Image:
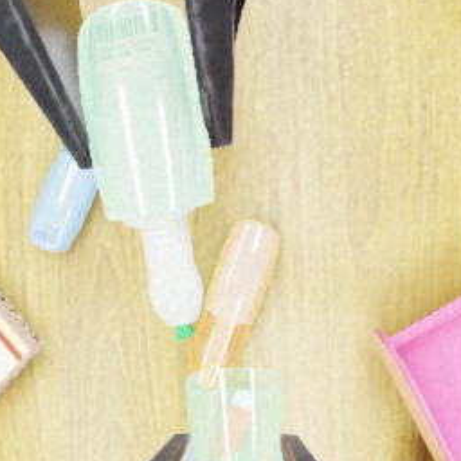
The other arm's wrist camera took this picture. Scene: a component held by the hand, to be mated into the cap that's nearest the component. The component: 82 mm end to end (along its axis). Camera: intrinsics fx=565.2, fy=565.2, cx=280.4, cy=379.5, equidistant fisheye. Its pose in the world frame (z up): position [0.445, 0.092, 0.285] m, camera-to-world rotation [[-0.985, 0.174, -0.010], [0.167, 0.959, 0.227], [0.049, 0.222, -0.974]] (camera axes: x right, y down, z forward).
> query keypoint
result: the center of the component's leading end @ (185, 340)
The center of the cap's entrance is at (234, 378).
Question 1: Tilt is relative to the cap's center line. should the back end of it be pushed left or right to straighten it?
right
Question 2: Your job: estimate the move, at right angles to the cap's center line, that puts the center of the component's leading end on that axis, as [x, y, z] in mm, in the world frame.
[-11.5, 1.8, 0.1]
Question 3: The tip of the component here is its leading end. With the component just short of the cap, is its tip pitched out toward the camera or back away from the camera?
Back away from the camera
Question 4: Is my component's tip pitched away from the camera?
Yes.
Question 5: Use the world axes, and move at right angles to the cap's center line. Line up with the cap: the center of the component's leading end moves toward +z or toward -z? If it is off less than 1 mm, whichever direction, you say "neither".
neither
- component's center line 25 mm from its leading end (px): (166, 243)
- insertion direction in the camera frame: [0.01, 0.91, 0.42]
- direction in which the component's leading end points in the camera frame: [0.11, 0.87, 0.47]
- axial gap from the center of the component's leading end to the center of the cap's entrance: 10.7 mm
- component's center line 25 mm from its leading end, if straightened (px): (179, 241)
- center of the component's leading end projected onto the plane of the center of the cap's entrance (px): (188, 379)
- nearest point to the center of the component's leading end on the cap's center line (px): (232, 339)
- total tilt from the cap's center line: 7 deg
